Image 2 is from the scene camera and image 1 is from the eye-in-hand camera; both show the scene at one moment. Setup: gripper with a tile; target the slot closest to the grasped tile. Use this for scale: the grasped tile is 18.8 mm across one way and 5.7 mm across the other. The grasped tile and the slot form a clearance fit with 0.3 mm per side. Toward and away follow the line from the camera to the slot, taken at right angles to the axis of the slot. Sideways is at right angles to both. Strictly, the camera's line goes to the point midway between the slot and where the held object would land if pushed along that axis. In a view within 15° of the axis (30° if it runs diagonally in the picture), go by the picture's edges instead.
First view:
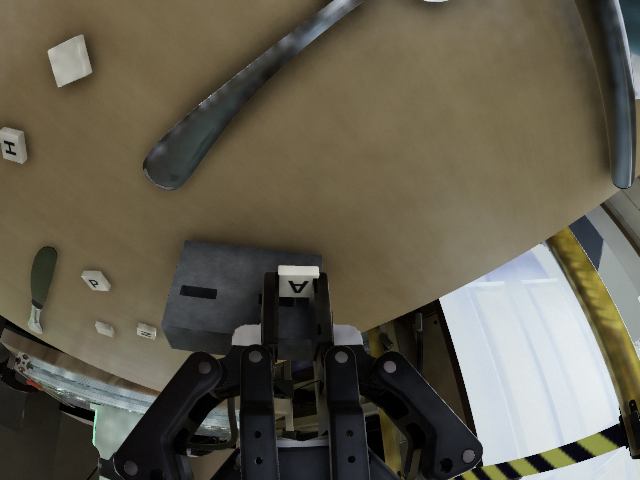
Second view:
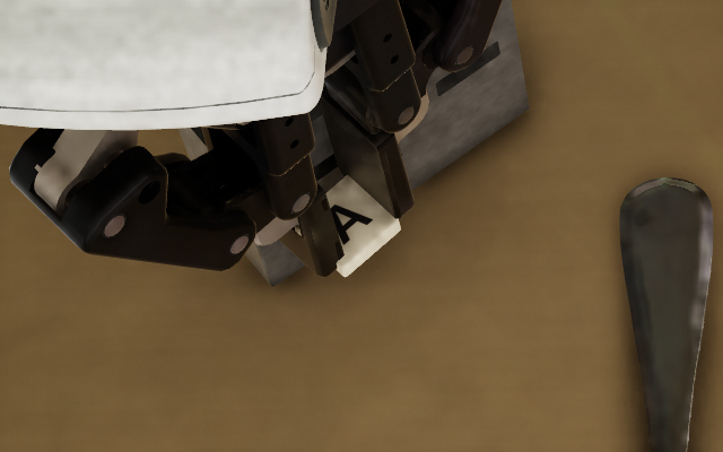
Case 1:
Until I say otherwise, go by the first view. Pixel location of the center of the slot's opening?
(277,300)
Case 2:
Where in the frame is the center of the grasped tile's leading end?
(296,293)
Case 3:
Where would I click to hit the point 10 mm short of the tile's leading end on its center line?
(297,281)
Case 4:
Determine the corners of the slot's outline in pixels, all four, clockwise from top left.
(258,293), (295,297), (295,307), (257,304)
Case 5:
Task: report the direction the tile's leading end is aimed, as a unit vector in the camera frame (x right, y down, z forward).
[-0.11, 0.70, 0.71]
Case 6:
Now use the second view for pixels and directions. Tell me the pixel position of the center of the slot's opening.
(334,161)
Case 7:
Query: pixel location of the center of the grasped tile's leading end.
(321,202)
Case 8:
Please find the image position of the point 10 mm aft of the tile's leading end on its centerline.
(348,227)
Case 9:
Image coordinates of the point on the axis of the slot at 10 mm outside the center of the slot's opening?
(357,187)
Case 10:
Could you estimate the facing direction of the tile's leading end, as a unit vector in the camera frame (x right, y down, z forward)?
[-0.66, -0.60, 0.45]
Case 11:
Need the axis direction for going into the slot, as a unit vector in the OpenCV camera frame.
[-0.57, -0.67, 0.48]
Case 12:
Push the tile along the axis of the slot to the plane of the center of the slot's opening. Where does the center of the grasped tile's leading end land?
(305,183)
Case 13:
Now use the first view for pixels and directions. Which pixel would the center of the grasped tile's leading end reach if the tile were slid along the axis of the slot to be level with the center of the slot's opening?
(294,300)
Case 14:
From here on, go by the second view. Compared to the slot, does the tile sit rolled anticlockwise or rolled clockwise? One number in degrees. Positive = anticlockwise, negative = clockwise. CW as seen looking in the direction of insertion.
-0.2
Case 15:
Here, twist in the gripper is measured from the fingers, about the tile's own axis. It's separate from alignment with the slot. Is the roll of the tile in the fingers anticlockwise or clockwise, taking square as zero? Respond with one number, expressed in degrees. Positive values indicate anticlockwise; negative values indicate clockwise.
-0.3
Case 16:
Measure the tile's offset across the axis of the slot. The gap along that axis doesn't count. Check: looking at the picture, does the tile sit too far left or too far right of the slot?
Too far left
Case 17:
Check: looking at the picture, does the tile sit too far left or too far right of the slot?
Too far left
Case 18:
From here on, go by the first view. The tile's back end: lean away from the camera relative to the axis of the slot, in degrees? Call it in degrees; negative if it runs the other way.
-1.2
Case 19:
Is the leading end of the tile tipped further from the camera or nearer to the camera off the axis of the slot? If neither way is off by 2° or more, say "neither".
neither
